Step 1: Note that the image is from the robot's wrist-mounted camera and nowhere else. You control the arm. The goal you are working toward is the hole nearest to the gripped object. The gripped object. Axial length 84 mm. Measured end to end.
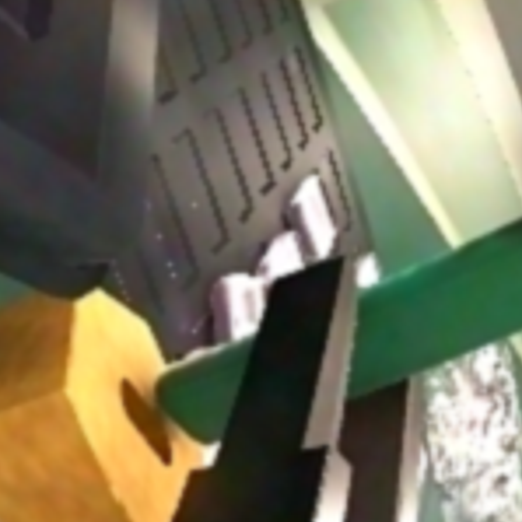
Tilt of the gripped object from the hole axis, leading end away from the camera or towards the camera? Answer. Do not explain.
away
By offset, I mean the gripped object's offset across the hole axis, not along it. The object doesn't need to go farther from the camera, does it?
No, it doesn't.
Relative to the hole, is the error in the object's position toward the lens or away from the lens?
Away from the lens
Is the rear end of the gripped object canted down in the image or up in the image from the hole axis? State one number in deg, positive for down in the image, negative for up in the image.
1.3
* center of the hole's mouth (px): (147, 423)
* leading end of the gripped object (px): (180, 409)
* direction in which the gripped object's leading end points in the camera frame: [-0.81, 0.43, 0.40]
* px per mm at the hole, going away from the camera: 1.7
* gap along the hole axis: 4 mm
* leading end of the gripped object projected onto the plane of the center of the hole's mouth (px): (162, 415)
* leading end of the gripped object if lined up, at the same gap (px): (165, 416)
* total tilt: 13.9°
